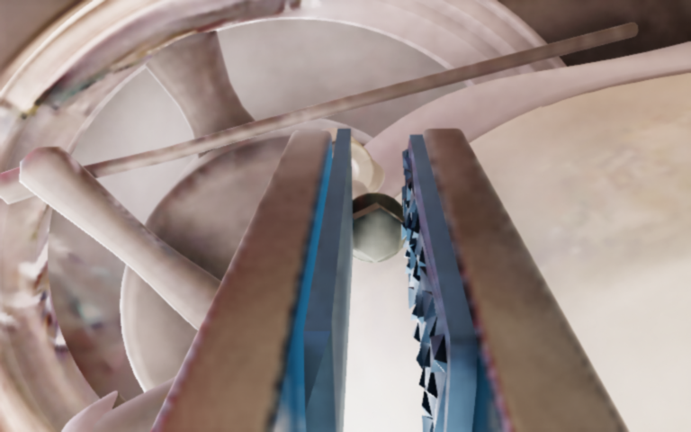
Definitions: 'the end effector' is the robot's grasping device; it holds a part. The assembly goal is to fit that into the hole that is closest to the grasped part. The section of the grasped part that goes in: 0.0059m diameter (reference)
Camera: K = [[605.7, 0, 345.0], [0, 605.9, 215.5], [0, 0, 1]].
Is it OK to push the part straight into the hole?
Not yet. Tilt the part's tail end 2° right and 2° down in the image, pivoting on its leading end. Move the part 1.1 mm left and 2.9 mm up in the image. Then guide it straight in.
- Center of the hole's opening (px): [343, 171]
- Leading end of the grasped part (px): [354, 192]
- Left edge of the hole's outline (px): [329, 171]
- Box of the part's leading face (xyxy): [341, 179, 367, 205]
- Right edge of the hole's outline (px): [356, 170]
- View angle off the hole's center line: 12°
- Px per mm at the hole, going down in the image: 4.1
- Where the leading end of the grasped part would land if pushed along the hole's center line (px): [347, 182]
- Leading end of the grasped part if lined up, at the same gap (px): [349, 180]
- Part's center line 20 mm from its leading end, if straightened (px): [367, 215]
